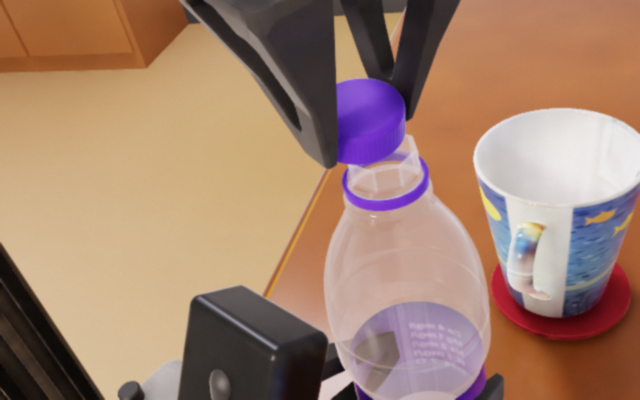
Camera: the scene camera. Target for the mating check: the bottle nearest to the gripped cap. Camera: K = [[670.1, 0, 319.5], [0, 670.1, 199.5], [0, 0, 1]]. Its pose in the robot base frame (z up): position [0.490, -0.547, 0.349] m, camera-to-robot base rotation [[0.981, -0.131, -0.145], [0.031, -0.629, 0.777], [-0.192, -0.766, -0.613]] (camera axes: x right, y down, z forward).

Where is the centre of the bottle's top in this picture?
[380, 150]
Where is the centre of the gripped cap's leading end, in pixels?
[360, 132]
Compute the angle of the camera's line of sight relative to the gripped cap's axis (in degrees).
47 degrees
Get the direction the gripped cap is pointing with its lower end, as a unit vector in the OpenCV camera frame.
[0.14, 0.66, 0.74]
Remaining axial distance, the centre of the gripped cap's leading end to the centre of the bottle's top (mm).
5.2 mm
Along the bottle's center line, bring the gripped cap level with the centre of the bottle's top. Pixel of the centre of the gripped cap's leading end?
[362, 145]
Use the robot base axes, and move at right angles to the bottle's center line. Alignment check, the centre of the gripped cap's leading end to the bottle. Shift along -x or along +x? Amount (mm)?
+x, 5.9 mm
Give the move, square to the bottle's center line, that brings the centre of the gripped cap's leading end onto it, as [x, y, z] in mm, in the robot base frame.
[5.9, -4.3, 0.0]
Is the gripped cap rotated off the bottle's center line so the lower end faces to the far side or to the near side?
far side
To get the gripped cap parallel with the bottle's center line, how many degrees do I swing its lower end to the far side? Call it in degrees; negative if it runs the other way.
-10
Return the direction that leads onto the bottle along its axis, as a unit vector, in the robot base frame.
[0.00, 0.00, -1.00]
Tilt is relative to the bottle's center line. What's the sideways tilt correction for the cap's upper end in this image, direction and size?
Left, 2°
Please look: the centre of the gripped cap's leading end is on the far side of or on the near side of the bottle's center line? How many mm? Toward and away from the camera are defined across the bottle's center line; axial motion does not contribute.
far side, 4.7 mm
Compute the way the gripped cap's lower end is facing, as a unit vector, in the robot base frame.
[-0.05, 0.17, -0.98]
